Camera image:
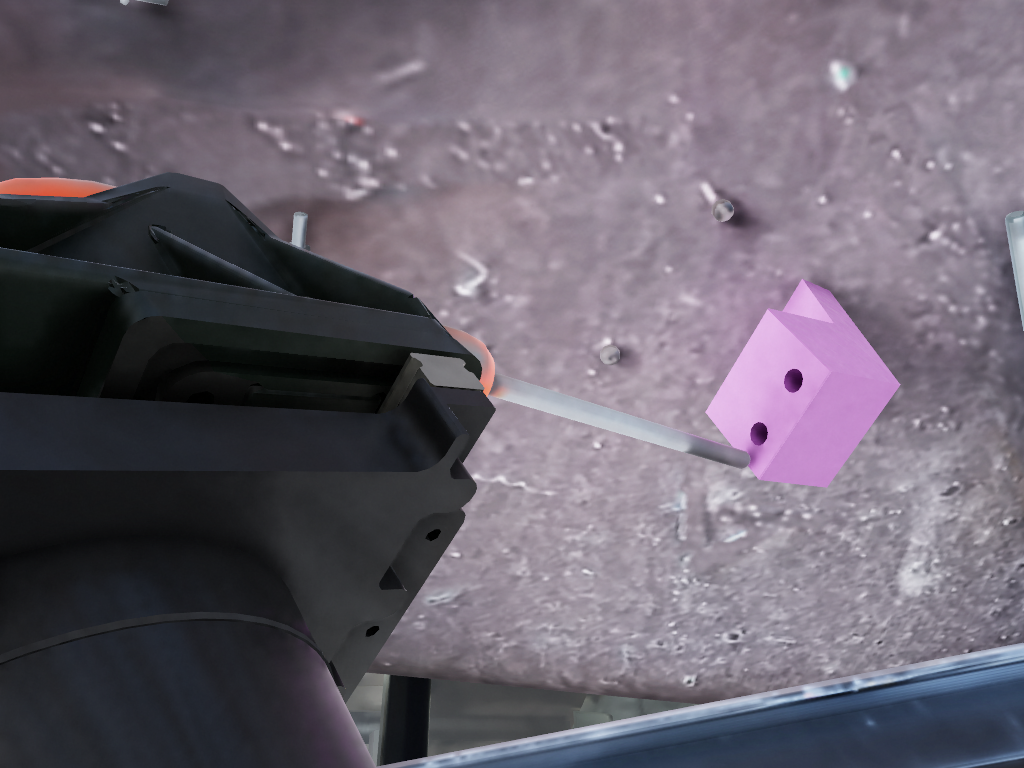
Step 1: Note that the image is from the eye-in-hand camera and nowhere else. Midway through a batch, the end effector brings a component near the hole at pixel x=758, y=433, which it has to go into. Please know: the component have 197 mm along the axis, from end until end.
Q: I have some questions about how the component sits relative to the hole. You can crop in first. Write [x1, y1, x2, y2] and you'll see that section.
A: [650, 400, 800, 550]
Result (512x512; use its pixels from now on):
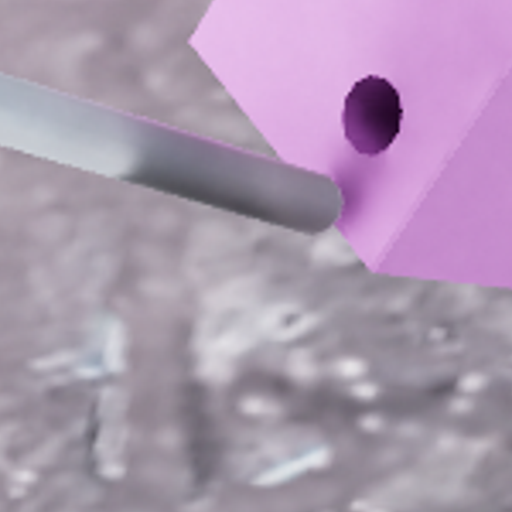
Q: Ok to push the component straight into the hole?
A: Not yet. Swing the component's rear end 8° toward the bottom of the picture, pivoting on its leading end. Shift the component 8 mm toward the top of the picture and 4 mm to the near side. Then slide it straight in.
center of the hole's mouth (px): [371, 115]
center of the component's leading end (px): [327, 208]
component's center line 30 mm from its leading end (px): [53, 122]
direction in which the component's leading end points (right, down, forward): [0.83, 0.26, 0.48]
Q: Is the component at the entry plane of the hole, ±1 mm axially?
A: yes
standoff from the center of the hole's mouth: 0 mm
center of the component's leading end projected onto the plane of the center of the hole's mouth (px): [329, 208]
